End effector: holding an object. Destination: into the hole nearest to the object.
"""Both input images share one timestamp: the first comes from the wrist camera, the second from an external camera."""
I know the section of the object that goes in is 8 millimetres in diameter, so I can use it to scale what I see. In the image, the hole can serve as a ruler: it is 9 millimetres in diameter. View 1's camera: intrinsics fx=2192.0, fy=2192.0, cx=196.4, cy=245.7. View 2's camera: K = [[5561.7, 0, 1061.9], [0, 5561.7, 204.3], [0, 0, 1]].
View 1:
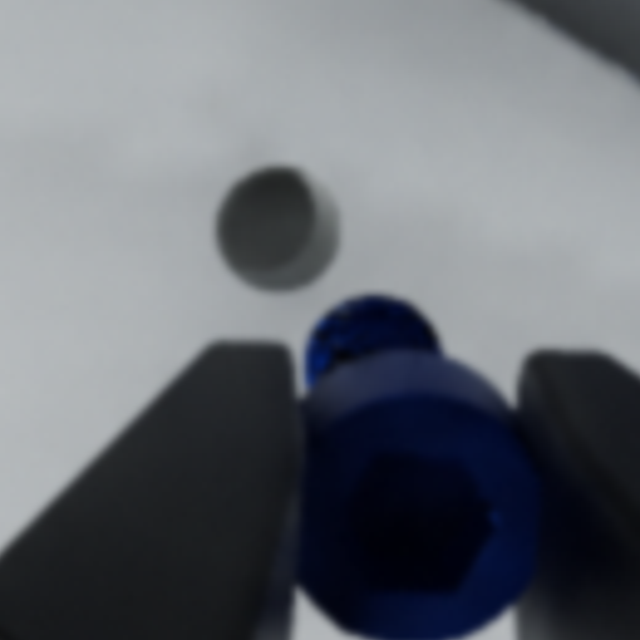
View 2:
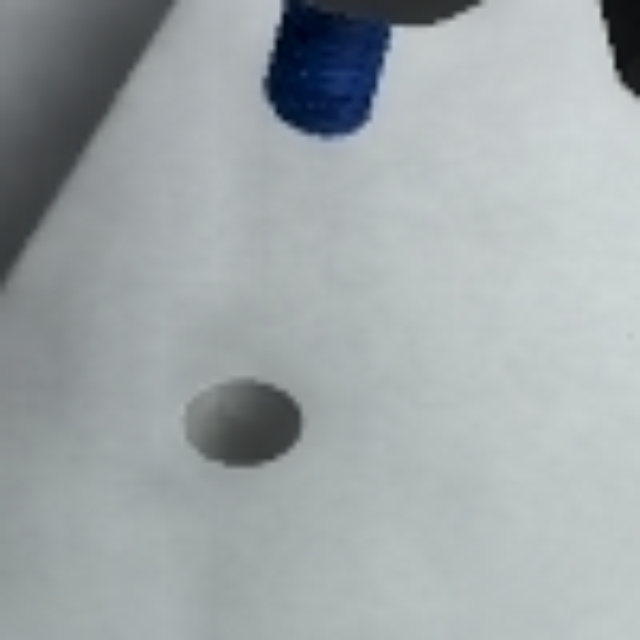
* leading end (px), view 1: [371, 358]
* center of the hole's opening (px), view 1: [280, 228]
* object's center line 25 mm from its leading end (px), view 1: [409, 501]
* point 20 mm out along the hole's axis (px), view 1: [317, 252]
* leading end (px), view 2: [316, 99]
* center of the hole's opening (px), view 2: [241, 421]
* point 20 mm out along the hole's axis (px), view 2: [246, 235]
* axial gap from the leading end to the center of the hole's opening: 31.6 mm
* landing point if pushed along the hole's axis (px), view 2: [306, 397]
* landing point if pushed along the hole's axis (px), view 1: [302, 300]
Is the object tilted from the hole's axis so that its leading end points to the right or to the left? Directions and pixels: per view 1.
right
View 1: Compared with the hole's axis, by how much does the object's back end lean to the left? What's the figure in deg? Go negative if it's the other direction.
5
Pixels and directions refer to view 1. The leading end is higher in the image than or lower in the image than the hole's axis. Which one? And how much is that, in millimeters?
lower, 5.3 mm
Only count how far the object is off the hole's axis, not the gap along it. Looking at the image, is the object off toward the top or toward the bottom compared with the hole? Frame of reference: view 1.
It's off toward the bottom of the image.
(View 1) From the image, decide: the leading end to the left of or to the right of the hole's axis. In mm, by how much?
right, 1.7 mm
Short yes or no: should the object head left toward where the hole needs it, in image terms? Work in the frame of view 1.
Yes
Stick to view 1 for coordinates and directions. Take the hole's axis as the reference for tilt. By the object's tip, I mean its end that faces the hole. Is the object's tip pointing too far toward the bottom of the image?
No
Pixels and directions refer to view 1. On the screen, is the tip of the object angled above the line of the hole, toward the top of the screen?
Yes
